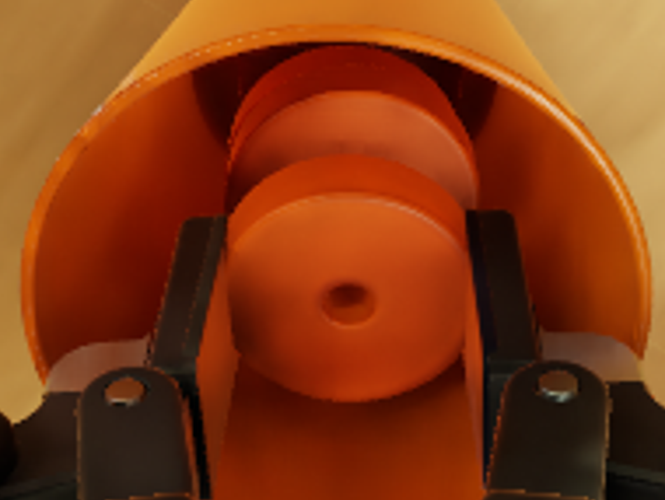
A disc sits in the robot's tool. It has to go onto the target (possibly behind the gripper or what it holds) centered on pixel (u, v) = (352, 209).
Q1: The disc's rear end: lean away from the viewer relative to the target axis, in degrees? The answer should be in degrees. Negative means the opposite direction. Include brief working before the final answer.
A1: If it were straight, the disc would be seen about 32° from end-on
It's seen about 37° from end-on
Its rear end leans 37 - 32 = 5° away from the viewer, so its leading end points toward the viewer
Final answer: +5
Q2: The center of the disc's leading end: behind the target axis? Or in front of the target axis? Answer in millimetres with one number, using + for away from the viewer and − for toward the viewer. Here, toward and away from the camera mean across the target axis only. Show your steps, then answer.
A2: Leading end at [349, 261], target at [352, 209]
Gap along the axis ≈ 3.3 mm
Pushed straight on, it lands at [349, 249]
Its miss has a component of 40.2 px away from the viewer
Scale that way ≈ 6.01 px/mm
Offset = 40.2 / 6.01 = 6.7 mm
Final answer: +6.7
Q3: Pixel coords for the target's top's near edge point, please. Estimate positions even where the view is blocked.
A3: [353, 89]
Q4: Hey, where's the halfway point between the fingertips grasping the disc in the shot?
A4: [349, 269]
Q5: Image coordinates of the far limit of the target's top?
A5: [350, 317]
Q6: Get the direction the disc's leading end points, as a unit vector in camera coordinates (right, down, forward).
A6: [0.02, -0.62, 0.78]
